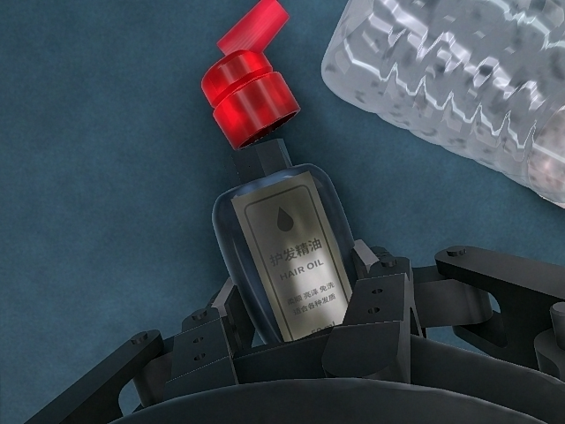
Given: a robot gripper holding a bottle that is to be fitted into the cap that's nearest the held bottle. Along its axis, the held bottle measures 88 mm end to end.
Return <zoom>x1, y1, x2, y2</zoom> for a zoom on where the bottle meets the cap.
<zoom>150, 0, 450, 300</zoom>
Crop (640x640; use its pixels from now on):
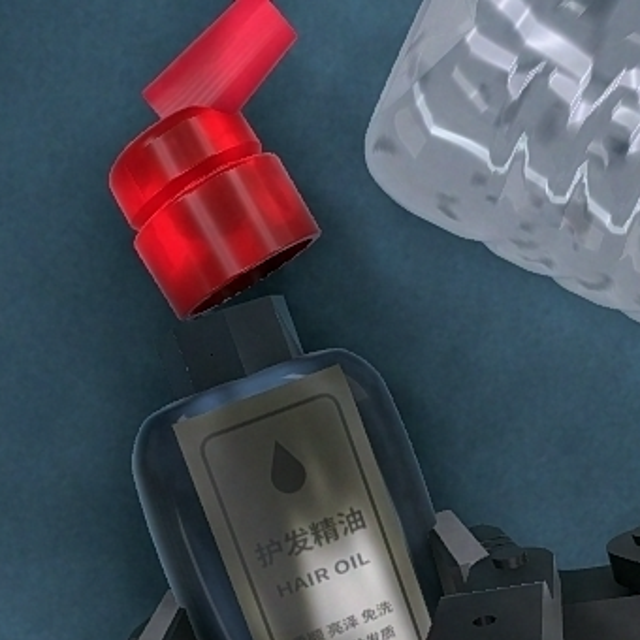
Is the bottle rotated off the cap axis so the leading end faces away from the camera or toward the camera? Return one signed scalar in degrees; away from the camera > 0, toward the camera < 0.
1
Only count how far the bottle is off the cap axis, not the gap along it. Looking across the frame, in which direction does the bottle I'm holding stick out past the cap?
To the left.
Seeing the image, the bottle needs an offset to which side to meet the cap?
The right
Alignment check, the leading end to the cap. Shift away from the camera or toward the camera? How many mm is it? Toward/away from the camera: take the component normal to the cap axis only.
Unclear from this view: probably between 5 mm toward and 10 mm away. A closer look or another angle would help.
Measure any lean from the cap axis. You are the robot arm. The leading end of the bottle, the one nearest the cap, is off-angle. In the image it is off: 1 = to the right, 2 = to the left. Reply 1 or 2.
1
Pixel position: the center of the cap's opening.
[250, 277]
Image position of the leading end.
[218, 317]
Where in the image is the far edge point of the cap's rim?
[252, 284]
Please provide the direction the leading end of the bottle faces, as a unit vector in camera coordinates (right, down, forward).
[-0.34, -0.93, -0.11]
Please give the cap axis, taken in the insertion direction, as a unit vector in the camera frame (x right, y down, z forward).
[-0.52, -0.85, -0.12]
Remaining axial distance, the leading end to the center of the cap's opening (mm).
3 mm
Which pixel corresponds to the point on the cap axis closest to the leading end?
[259, 292]
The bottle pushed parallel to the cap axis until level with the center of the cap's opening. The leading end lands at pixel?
[210, 302]
